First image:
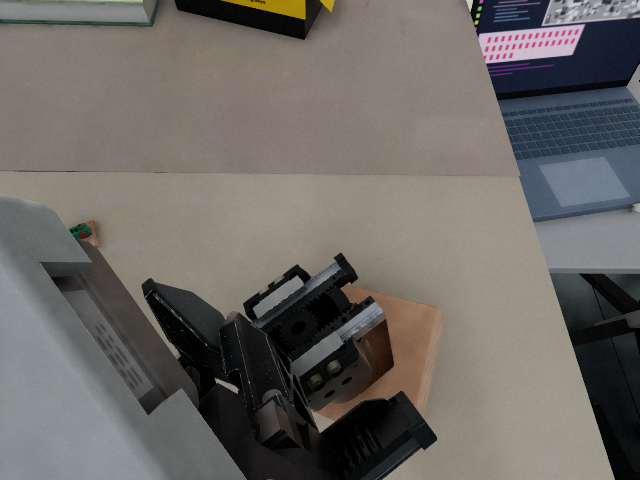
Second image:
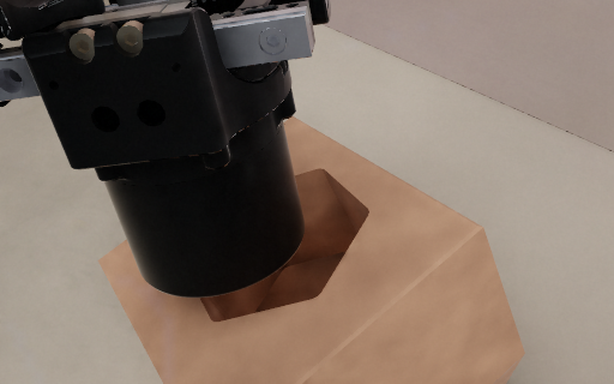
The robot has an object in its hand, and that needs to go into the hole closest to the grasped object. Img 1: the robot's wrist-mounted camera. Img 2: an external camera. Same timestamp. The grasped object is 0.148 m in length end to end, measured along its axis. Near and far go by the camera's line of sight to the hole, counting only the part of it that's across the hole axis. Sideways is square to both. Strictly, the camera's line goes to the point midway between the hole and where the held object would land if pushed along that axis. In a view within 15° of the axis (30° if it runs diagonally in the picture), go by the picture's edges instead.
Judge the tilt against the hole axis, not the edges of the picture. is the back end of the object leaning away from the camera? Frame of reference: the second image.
yes

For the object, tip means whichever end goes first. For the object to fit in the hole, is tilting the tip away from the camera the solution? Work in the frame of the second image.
Yes

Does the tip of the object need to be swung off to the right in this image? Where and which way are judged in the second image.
Yes.

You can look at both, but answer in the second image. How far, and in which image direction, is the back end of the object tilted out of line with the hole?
15° to the right
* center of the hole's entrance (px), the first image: (350, 346)
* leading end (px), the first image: (336, 363)
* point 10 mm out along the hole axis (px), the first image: (345, 345)
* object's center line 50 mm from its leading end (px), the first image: (310, 339)
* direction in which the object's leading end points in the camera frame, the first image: [0.32, 0.53, 0.79]
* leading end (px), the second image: (223, 244)
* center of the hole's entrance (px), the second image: (272, 238)
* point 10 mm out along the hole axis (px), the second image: (257, 215)
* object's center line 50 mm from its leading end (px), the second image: (175, 85)
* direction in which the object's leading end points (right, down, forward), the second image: [0.17, 0.84, 0.51]
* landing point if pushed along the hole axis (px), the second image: (233, 258)
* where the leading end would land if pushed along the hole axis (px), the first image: (340, 363)
